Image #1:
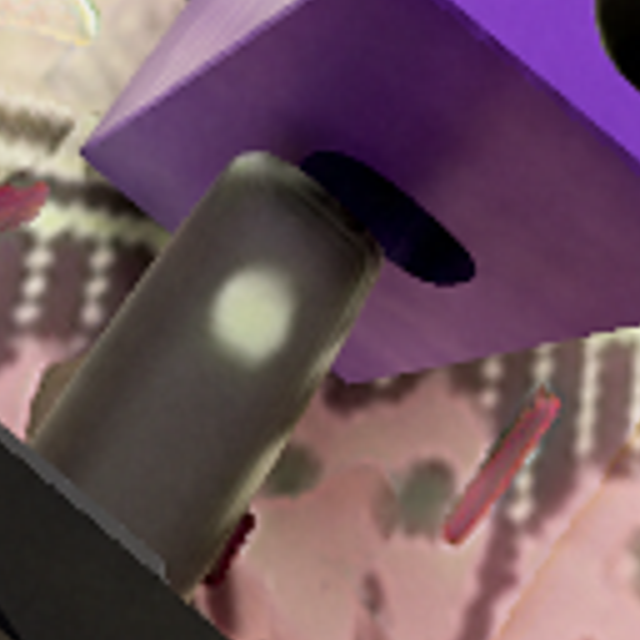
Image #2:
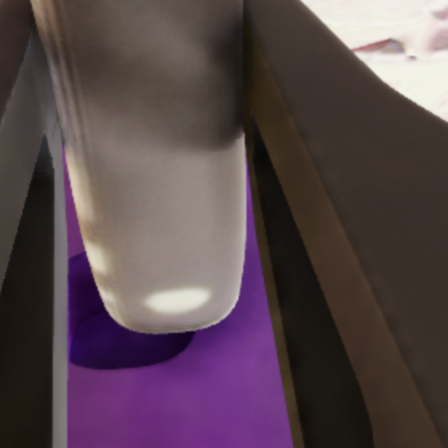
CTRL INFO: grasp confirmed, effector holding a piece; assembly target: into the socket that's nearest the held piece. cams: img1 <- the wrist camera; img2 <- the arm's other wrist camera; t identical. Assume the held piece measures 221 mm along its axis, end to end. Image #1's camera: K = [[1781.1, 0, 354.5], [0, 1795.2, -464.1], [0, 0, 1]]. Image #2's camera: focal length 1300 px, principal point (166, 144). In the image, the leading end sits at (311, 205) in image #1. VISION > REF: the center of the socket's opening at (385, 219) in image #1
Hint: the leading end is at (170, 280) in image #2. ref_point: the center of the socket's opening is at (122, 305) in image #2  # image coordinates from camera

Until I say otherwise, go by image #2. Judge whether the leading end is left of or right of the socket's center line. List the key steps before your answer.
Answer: Leading end at (170, 280), socket at (122, 305)
Gap along the axis ≈ 3.2 mm
Pushed straight in, it lands at (171, 288)
Its miss has a component of 51.6 px right
Scale that way ≈ 7.38 px/mm
Offset = 51.6 / 7.38 = 7.0 mm
Final answer: Right

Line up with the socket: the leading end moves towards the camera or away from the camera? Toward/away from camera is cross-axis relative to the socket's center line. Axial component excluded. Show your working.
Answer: Image #2: leading end at (170, 280), socket at (122, 305)
Image #1: leading end at (311, 205), socket at (385, 219)
Let g be the gap along the axis, d the offset away from image #2's camera, and s the offset to the right in image #2
s ≈ 7.0 mm
In image #2 it looks 1.7 mm out along the axis: 0.33 g + 0.94 d - 0.06 s = 1.7
In image #1 it looks 3.0 mm out along the axis: 0.94 g + 0.34 d - 0.06 s = 3.0
Solving: g = 3.2 mm, d = 1.1 mm
Final answer: Towards

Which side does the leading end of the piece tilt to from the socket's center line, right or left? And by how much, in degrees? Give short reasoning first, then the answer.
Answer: Leading end at (170, 280)
50 mm back along its center line: (150, 101)
If it were straight, that would be at (148, 108)
The difference has a component of 2.9 px right
At about 10.07 px/mm, that's 2.9 / 10.07 = 0.3 mm
Its rear end leans asin(0.3 / 50) = 0° that way
Final answer: 0°

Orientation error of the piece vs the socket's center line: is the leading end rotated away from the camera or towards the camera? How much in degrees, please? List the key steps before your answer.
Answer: If it were straight, the piece would be seen about 20° from end-on
It's seen about 21° from end-on
Its rear end leans 21 - 20 = 1° away from the camera, so its leading end points towards the camera
Final answer: Towards, 1°

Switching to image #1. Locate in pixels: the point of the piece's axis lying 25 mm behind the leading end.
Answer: (167, 429)

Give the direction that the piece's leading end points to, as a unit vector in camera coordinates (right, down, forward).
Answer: [0.53, -0.62, 0.58]

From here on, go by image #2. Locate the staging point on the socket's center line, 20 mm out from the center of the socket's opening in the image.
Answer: (109, 252)

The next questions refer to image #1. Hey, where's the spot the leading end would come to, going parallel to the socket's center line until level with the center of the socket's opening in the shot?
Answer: (327, 178)
